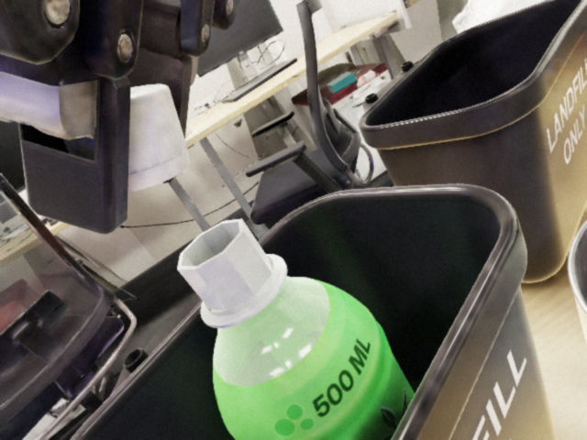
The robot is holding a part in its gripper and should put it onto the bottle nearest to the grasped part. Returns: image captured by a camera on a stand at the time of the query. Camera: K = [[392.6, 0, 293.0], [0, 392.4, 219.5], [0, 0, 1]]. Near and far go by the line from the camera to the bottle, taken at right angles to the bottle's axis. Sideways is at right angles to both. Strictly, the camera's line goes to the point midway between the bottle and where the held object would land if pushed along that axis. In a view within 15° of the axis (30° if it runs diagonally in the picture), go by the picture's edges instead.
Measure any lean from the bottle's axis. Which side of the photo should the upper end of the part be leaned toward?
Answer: The left.
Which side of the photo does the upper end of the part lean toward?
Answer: The right.
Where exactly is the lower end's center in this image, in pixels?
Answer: (136, 174)
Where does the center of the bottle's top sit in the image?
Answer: (210, 243)
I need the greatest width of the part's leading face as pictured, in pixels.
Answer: 115 px
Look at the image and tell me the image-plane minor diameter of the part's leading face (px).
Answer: 30 px
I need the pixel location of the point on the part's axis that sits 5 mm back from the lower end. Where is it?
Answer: (130, 156)
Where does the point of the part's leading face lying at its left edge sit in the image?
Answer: (78, 191)
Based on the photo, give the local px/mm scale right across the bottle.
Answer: 3.4
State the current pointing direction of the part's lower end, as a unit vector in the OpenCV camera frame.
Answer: [0.15, 0.88, 0.46]
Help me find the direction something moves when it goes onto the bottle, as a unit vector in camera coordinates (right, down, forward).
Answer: [0.46, 0.78, 0.42]
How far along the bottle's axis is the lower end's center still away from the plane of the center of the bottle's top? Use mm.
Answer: 28 mm
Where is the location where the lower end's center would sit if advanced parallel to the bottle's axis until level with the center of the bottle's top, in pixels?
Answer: (196, 251)
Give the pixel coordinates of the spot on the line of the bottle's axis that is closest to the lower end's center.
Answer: (152, 164)
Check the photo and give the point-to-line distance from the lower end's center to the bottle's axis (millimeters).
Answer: 5 mm
